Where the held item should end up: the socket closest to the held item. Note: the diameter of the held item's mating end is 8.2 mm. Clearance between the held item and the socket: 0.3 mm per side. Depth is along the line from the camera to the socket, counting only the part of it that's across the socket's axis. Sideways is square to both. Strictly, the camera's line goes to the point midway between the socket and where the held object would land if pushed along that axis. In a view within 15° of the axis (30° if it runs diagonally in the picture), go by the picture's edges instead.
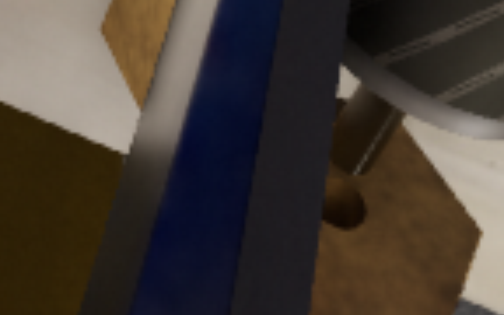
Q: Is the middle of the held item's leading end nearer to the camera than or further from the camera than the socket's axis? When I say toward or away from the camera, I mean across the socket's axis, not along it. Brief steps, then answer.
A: Leading end at x=347, y=155, socket at x=338, y=202
Gap along the axis ≈ 2.9 mm
Pushed straight in, it lands at x=339, y=167
Its miss has a component of 28.9 px further from the camera
Scale that way ≈ 4.9 px/mm
Offset = 28.9 / 4.9 = 5.9 mm
So: Further
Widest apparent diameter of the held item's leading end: 55 px
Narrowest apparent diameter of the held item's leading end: 38 px
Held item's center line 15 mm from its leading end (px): x=391, y=85
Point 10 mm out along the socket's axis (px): x=367, y=156
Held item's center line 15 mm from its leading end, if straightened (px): x=390, y=85
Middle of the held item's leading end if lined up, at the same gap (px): x=346, y=189
